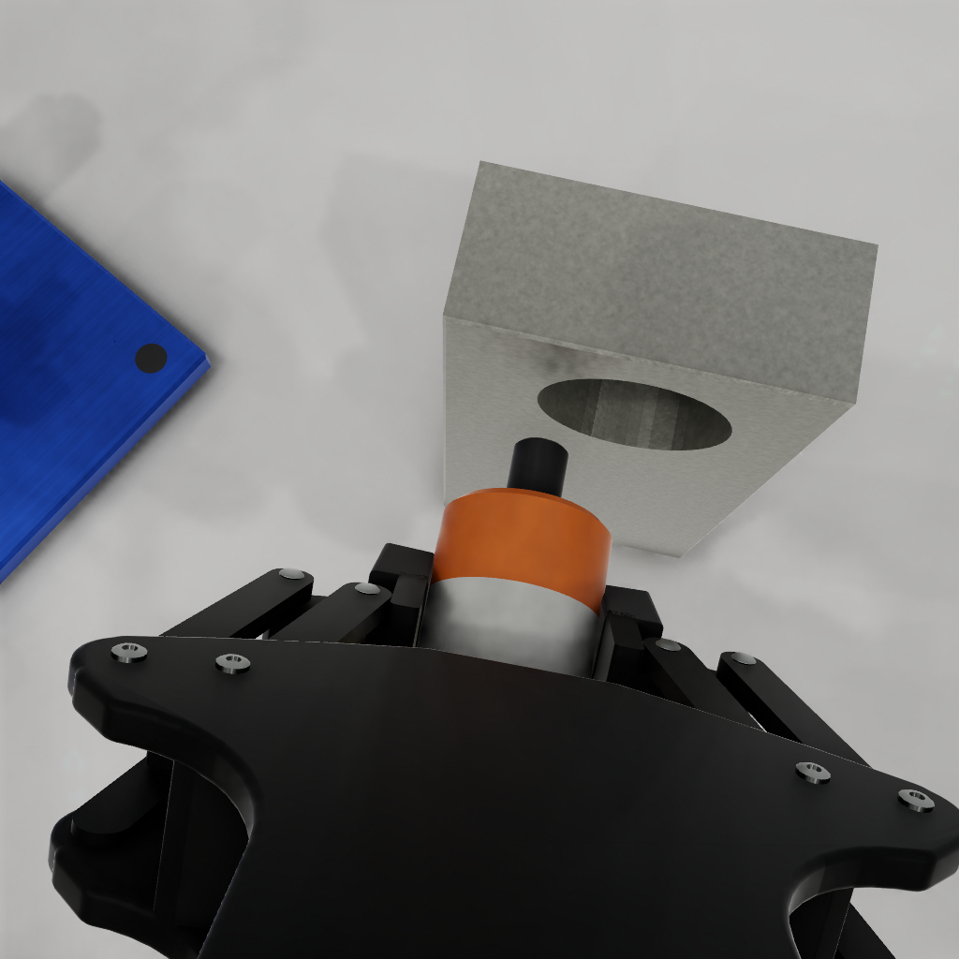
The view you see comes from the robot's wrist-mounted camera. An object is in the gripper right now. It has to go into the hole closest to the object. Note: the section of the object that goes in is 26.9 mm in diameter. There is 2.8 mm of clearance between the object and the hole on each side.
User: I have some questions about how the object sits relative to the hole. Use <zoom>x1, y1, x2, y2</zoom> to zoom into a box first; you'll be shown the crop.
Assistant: <zoom>280, 260, 860, 840</zoom>
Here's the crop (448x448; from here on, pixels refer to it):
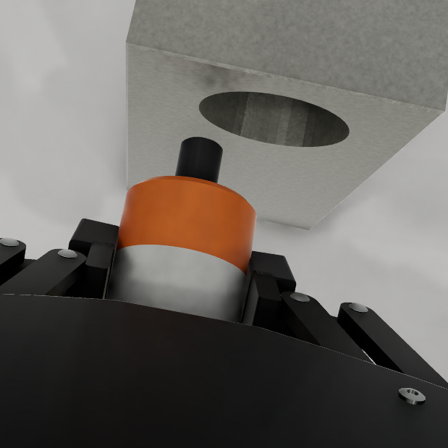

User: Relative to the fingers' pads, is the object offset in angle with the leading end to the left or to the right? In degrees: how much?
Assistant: right, 1°

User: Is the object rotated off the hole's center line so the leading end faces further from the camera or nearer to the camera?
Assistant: further

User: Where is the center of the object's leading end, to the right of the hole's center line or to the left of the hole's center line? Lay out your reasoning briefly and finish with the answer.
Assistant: Leading end at (202, 145), hole at (272, 121)
Gap along the axis ≈ 9.2 mm
Pushed straight in, it lands at (210, 105)
Its miss has a component of 64.0 px to the left
Scale that way ≈ 4.68 px/mm
Offset = 64.0 / 4.68 = 13.7 mm
Final answer: left

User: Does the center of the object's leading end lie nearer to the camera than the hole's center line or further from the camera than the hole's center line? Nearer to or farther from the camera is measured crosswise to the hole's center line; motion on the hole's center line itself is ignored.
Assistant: nearer

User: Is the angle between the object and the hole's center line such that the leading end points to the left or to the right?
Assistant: left

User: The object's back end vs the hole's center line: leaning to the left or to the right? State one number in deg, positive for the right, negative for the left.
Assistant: 2
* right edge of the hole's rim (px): (348, 135)
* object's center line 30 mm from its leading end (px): (177, 279)
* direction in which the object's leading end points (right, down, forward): [0.18, -0.89, 0.41]
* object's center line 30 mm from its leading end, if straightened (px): (172, 284)
